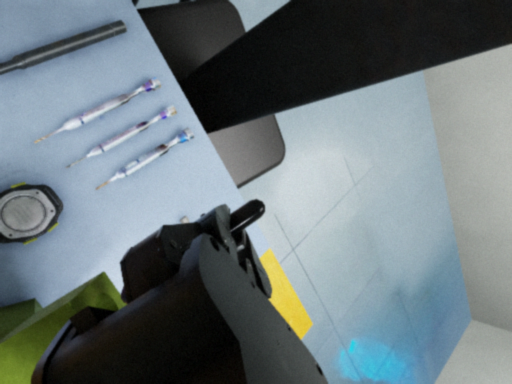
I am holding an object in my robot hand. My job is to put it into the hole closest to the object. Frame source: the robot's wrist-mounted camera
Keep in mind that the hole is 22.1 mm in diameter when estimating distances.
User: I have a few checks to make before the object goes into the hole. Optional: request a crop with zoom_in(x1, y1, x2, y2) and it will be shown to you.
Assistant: zoom_in(50, 250, 150, 350)
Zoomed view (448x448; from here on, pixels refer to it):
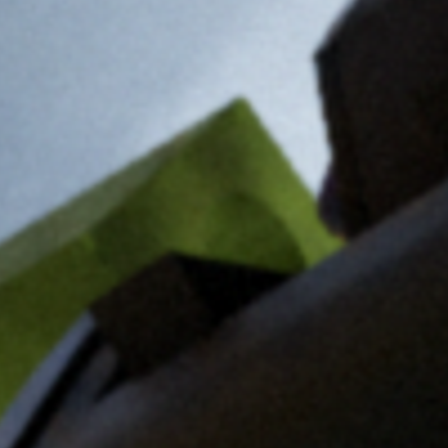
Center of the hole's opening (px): (260, 261)
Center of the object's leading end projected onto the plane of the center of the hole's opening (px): (259, 263)

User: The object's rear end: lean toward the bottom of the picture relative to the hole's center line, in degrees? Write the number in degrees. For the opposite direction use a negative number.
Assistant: -3

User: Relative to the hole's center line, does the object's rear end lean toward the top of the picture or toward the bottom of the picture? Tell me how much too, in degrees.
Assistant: 3° up

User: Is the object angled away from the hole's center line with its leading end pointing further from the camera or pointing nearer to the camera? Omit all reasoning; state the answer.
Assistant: Further

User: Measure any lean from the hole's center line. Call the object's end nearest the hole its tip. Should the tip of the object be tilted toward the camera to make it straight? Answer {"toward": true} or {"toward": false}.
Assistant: {"toward": true}
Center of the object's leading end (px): (336, 215)

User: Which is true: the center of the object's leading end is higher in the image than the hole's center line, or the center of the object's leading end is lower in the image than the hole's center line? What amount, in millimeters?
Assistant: 0 mm
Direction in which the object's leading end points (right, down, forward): [-0.82, 0.57, 0.03]
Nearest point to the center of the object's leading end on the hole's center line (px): (336, 214)

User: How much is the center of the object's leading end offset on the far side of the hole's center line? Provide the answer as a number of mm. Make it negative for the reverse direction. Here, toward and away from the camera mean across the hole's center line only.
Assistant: 0
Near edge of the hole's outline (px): (219, 286)
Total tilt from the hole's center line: 5°
